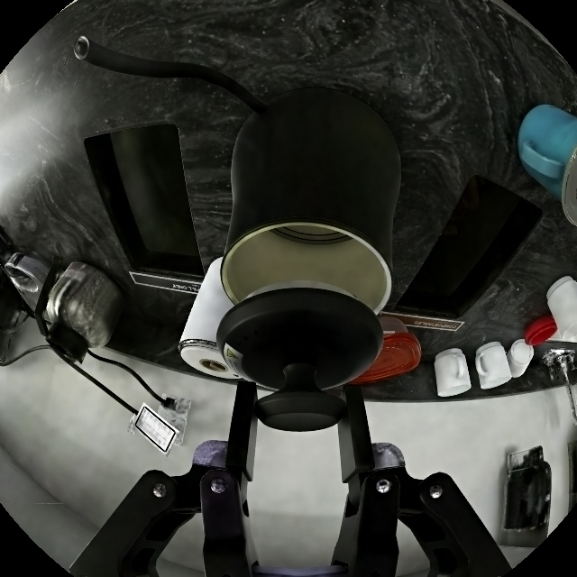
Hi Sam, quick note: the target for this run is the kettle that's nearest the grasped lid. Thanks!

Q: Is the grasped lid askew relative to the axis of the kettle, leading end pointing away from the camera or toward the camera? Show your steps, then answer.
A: Leading end at x=299, y=331
30 mm back along its center line: x=300, y=385
If it were straight, that would be at x=293, y=387
The difference has a component of 2.5 px toward the camera
At about 0.64 px/mm, that's 2.5 / 0.64 = 3.9 mm
Its tail end leans asin(3.9 / 30) = 7° that way, so its leading end points away from the camera
=> Away

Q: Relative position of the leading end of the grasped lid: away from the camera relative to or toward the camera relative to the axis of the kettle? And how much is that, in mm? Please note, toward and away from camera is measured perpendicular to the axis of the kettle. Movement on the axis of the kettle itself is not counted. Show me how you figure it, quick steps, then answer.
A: Leading end at x=299, y=331, kettle at x=305, y=293
Gap along the axis ≈ 9.1 mm
Pushed straight in, it lands at x=301, y=316
Its miss has a component of 22.9 px away from the camera
Scale that way ≈ 1.18 px/mm
Offset = 22.9 / 1.18 = 19.4 mm
=> Away, 19.4 mm

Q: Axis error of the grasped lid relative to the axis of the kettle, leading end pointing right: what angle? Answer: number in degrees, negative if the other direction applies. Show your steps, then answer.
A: Leading end at x=299, y=331
30 mm back along its center line: x=300, y=385
If it were straight, that would be at x=293, y=387
The difference has a component of 6.5 px right
At about 2.27 px/mm, that's 6.5 / 2.27 = 2.9 mm
Its tail end leans asin(2.9 / 30) = 6° that way, so its leading end points left
=> -6

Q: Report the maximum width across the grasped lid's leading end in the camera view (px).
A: 136 px

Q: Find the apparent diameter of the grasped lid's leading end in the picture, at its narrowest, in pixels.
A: 85 px

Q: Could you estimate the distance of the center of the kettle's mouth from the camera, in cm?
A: 11.5 cm

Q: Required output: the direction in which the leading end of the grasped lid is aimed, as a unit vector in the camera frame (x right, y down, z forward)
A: [0.02, -0.68, 0.73]

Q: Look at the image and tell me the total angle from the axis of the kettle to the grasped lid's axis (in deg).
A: 9°
